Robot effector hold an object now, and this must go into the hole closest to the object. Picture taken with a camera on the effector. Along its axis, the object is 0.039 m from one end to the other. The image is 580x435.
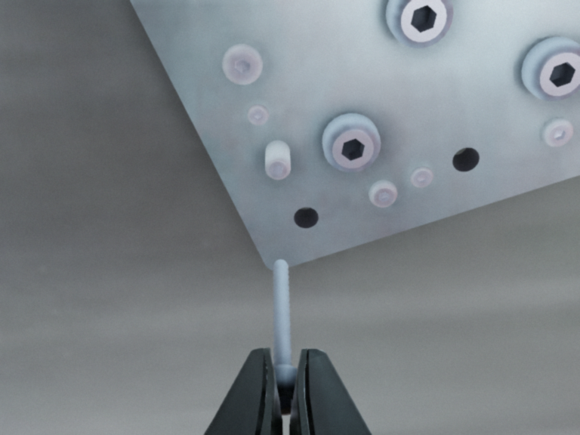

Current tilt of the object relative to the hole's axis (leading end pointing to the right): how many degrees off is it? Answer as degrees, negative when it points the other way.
0
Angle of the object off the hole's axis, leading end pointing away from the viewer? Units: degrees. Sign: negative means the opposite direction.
1
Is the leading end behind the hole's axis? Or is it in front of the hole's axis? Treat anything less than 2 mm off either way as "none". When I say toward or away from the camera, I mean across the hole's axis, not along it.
Behind
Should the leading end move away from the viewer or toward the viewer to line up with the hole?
Toward
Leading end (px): (280, 264)
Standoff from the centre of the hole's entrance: 14.3 mm
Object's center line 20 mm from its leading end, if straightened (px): (281, 325)
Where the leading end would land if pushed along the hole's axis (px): (280, 230)
